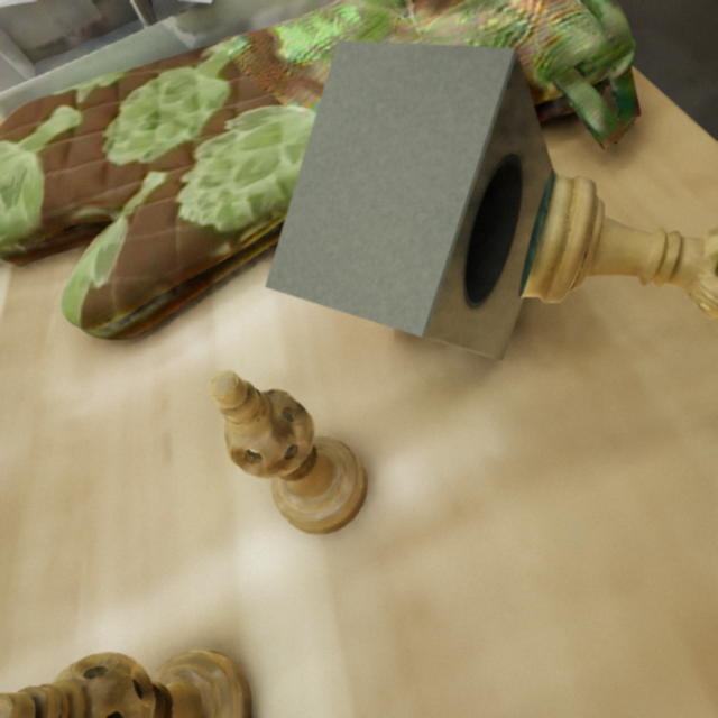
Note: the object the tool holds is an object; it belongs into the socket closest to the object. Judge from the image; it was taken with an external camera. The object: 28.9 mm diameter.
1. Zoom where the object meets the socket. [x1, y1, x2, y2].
[368, 40, 718, 390]
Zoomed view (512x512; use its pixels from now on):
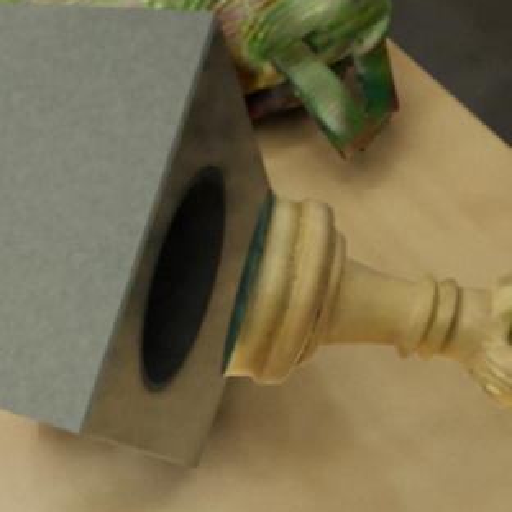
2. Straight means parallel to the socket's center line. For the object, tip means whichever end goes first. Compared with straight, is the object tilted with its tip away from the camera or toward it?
It's tilted with its tip toward the camera.
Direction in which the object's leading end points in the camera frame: [-0.95, -0.23, 0.19]
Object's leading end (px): [244, 286]
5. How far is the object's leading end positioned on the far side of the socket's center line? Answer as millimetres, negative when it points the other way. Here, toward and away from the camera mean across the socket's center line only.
1.2
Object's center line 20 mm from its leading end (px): [380, 311]
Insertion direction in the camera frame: [-0.84, -0.30, 0.44]
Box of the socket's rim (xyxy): [143, 175, 223, 384]
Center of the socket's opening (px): [185, 284]
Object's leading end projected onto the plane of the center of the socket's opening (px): [189, 275]
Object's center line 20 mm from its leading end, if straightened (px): [382, 314]
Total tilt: 16 degrees
